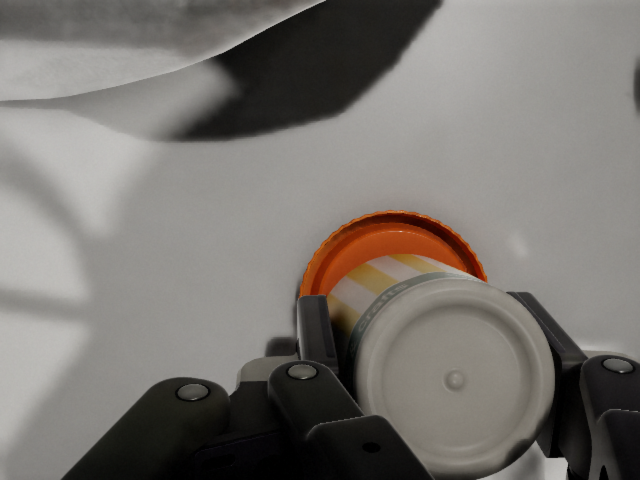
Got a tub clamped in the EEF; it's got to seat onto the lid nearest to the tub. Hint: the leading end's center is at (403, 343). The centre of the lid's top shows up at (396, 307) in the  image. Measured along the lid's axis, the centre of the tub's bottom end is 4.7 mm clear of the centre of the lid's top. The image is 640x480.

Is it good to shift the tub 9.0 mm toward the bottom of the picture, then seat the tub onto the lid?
Not yet. That move goes the wrong way. Shift the tub 9.0 mm toward the top of the picture. Then guide it straight on.
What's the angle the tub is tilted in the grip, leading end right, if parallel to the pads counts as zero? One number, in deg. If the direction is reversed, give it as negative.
-0.8
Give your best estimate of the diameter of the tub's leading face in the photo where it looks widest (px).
181 px
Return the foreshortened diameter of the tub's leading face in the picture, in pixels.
177 px
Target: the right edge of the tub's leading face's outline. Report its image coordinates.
(491, 343)
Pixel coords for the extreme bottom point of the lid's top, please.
(396, 388)
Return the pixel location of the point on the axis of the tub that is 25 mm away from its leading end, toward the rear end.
(424, 358)
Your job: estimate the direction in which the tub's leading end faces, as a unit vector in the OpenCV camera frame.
[-0.07, 0.01, 1.00]
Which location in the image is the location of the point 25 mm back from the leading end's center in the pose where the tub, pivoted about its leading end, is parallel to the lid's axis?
(422, 356)
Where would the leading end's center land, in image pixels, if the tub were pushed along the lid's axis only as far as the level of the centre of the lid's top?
(400, 341)
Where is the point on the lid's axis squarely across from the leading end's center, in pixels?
(399, 308)
